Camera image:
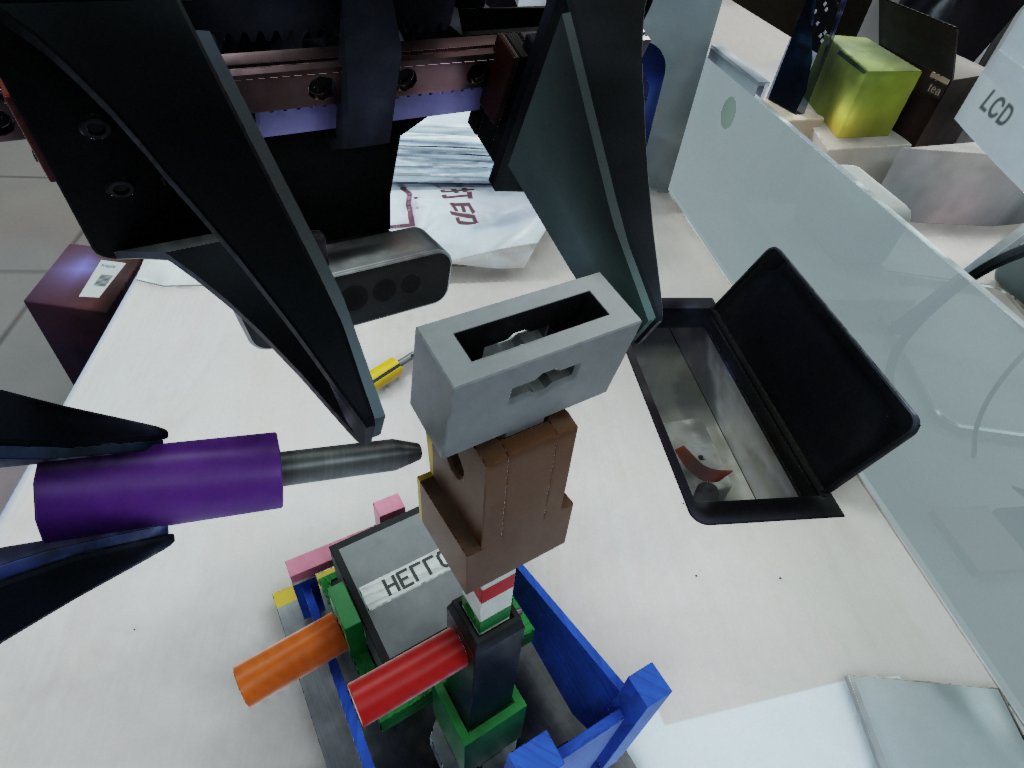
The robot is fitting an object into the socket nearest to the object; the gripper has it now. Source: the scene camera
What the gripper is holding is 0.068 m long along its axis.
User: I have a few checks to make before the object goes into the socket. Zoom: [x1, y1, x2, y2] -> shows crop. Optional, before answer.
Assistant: [250, 320, 510, 580]
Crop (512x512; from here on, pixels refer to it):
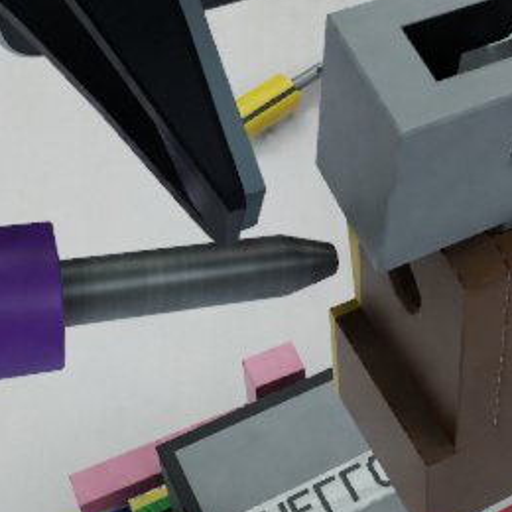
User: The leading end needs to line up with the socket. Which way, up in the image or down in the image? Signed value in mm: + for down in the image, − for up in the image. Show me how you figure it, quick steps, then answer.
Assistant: Leading end at (334, 258), socket at (403, 279)
Gap along the axis ≈ 7.6 mm
Pushed straight in, it lands at (393, 234)
Its miss has a component of 45.4 px up in the image
Scale that way ≈ 8.43 px/mm
Offset = 45.4 / 8.43 = 5.4 mm
Answer: 5.4
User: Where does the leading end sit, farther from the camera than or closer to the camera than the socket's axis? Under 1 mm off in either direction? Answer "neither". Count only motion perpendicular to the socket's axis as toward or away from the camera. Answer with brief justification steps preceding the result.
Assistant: Leading end at (334, 258), socket at (403, 279)
Gap along the axis ≈ 7.6 mm
Pushed straight in, it lands at (393, 234)
Its miss has a component of 7.6 px closer to the camera
Scale that way ≈ 2.59 px/mm
Offset = 7.6 / 2.59 = 2.9 mm
Answer: Closer
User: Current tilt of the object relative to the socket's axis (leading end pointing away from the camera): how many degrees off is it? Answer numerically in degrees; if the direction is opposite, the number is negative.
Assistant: 4
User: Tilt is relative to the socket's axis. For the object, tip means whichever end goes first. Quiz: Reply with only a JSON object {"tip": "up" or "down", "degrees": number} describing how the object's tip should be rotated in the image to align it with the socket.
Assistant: {"tip": "up", "degrees": 14}
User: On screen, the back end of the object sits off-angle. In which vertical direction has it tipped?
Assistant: Up
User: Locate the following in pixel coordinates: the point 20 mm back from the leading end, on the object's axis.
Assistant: (155, 281)
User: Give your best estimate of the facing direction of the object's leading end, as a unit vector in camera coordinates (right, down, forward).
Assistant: [0.89, -0.07, 0.46]
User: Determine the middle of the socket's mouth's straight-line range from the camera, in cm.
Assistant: 14.1 cm
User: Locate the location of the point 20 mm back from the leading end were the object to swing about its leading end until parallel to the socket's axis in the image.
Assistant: (164, 326)
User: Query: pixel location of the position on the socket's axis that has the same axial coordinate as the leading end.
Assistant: (345, 304)
